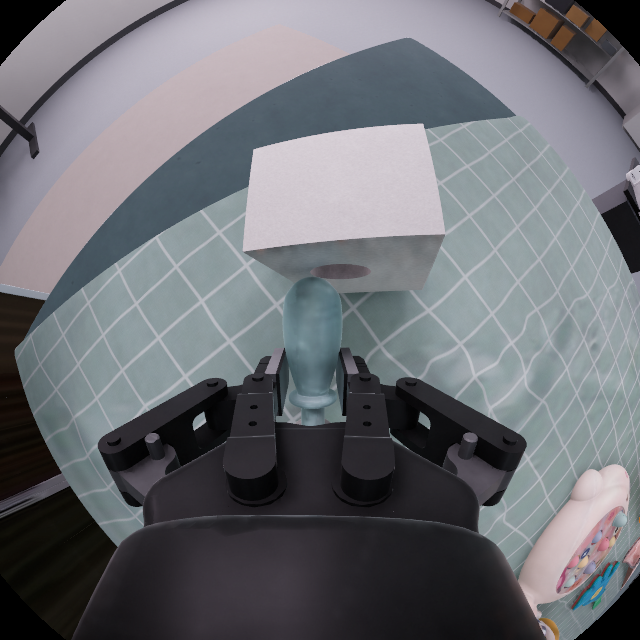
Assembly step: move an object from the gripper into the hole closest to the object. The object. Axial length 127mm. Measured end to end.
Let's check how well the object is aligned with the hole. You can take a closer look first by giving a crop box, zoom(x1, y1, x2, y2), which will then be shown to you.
zoom(210, 230, 490, 510)
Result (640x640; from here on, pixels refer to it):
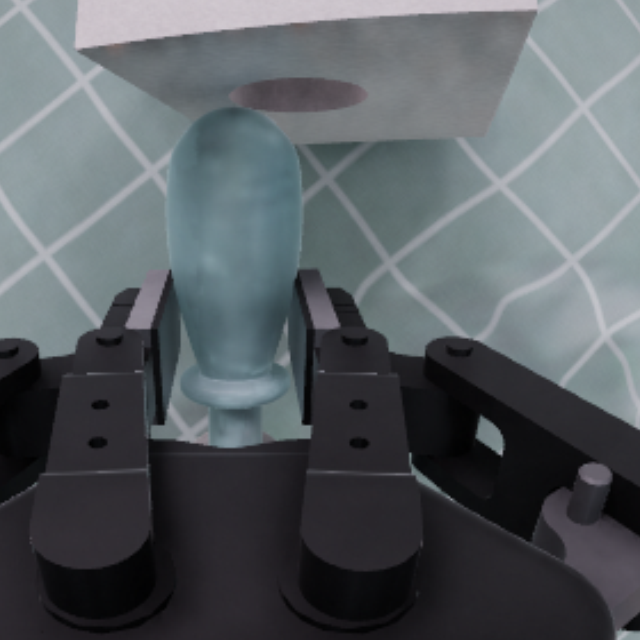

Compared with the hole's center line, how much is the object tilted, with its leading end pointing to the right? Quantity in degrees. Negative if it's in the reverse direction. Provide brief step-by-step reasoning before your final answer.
Leading end at [234, 106]
50 mm back along its center line: [234, 319]
If it were straight, that would be at [234, 324]
The difference has a component of 1.0 px to the left
At about 4.33 px/mm, that's 1.0 / 4.33 = 0.2 mm
Its tail end leans asin(0.2 / 50) = 0° that way
Answer: 0

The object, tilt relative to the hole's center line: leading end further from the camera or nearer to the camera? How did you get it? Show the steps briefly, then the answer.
If it were straight, the object would be seen about 76° from end-on
It's seen about 85° from end-on
Its tail end leans 85 - 76 = 9° further from the camera, so its leading end points nearer to the camera
Answer: nearer

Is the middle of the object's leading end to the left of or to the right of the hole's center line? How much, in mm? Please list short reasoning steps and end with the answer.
Leading end at [234, 106], hole at [298, 96]
Gap along the axis ≈ 2.4 mm
Pushed straight in, it lands at [234, 96]
Its miss has a component of 64.3 px to the left
Scale that way ≈ 4.3 px/mm
Offset = 64.3 / 4.3 = 15.0 mm
Answer: 15.0 mm left

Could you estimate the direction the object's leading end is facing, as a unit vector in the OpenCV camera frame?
[0.00, -1.00, -0.06]

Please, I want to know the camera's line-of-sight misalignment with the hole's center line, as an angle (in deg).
75

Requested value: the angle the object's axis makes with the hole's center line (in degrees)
9
